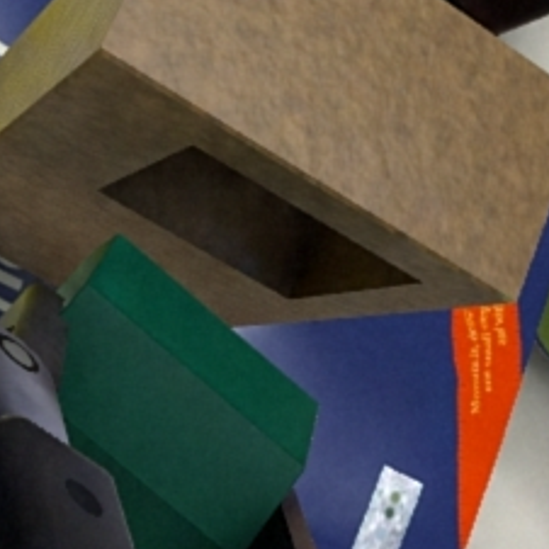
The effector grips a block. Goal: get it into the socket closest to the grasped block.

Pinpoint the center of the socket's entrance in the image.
(247, 233)

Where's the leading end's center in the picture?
(206, 322)

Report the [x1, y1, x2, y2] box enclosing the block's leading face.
[96, 230, 325, 405]

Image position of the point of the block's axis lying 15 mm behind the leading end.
(146, 398)

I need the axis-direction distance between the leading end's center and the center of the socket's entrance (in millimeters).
17.2 mm

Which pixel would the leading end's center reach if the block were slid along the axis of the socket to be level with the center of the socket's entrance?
(248, 225)

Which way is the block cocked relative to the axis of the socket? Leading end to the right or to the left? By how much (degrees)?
right, 14°

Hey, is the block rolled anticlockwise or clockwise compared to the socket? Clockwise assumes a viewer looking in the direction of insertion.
anticlockwise

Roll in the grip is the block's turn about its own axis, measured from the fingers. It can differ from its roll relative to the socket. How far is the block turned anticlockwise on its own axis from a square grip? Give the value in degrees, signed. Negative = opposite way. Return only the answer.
3

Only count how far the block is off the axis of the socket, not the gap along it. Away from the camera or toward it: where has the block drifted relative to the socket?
Toward it

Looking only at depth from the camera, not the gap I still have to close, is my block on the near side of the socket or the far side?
It's on the near side.

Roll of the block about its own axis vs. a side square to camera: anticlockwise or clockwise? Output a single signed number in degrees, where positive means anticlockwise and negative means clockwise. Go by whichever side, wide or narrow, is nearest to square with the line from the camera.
-11
